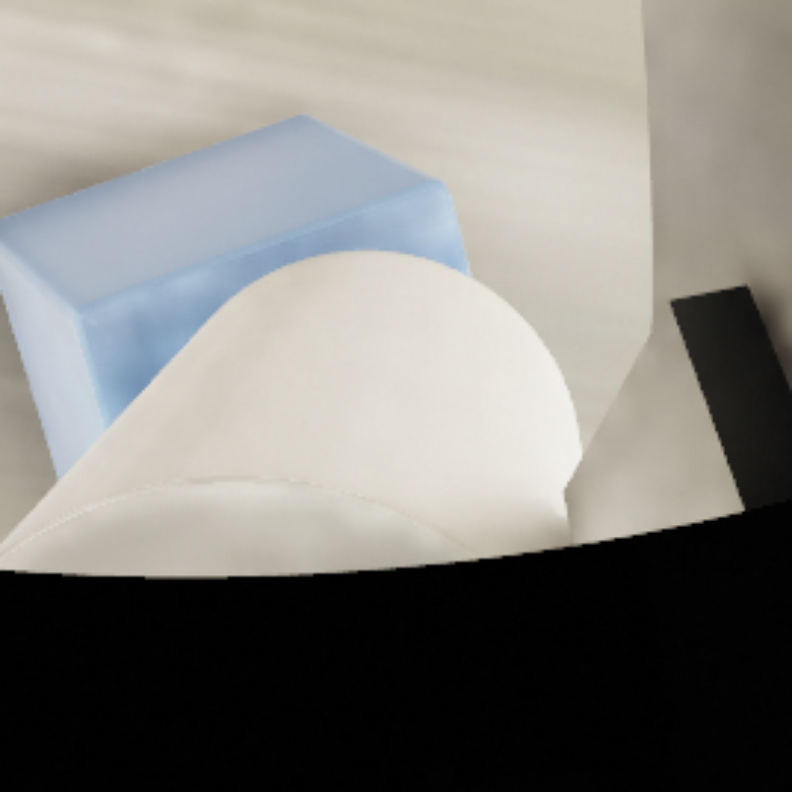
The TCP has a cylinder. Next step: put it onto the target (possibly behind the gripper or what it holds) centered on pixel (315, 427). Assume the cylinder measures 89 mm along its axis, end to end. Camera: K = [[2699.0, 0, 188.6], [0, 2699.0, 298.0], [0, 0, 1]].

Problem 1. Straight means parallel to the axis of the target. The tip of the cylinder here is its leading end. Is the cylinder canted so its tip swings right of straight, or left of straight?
Right

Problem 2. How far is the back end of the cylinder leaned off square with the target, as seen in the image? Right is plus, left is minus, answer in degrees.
-24.0°

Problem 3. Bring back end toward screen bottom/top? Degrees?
Toward screen bottom, 7.8°

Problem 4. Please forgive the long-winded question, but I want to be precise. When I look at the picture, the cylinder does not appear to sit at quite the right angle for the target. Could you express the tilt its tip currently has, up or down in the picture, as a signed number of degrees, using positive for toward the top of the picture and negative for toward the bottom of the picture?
-7.8°
